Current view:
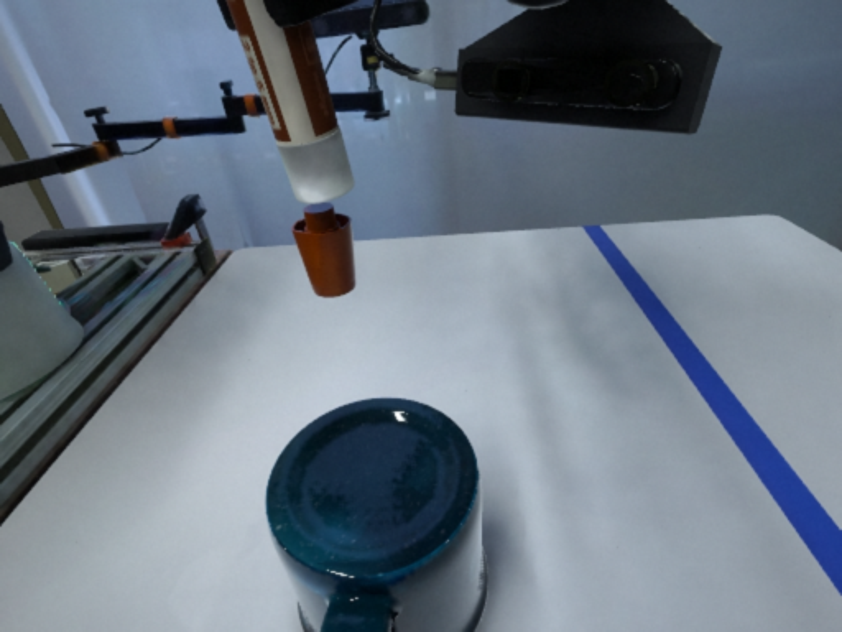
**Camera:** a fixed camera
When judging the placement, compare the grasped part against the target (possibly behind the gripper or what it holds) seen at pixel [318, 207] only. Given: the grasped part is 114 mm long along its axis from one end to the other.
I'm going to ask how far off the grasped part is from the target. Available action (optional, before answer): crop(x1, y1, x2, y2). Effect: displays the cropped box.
crop(240, 40, 440, 240)
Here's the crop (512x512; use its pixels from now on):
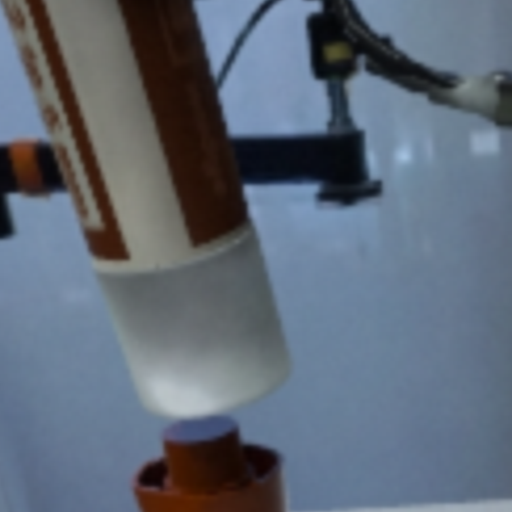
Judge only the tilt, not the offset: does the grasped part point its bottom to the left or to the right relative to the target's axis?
Right
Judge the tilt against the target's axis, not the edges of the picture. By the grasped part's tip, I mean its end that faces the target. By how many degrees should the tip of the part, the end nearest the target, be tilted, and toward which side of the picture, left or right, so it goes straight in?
6° to the left
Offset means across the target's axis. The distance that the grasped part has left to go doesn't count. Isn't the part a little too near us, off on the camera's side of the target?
Yes
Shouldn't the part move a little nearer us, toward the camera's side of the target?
No
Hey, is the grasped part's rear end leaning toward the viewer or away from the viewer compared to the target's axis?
Toward
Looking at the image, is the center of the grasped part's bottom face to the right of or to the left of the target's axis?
Right
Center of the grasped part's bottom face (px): (217,385)
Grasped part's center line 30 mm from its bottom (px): (129,102)
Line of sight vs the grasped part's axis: 69°
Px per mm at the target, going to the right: 8.4
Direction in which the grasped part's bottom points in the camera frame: [0.16, 0.77, 0.62]
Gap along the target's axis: 5.7 mm
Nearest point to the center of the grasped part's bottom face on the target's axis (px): (189,381)
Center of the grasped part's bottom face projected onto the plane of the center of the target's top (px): (227,432)
